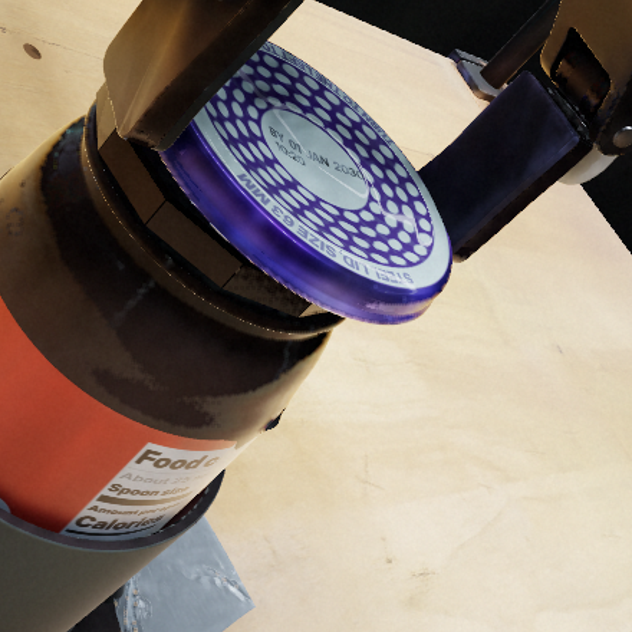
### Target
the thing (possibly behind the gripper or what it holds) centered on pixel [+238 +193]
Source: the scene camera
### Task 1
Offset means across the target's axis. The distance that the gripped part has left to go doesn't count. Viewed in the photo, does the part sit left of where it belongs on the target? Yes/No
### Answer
No
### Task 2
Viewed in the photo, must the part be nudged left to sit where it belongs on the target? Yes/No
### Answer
Yes
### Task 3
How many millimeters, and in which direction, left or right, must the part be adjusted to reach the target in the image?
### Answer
6.0 mm, left
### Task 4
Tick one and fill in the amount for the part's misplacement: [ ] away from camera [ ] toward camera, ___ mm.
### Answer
Toward camera, 0.9 mm
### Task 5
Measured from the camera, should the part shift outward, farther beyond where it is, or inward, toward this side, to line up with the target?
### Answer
Outward
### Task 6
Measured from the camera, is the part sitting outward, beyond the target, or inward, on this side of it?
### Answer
Inward
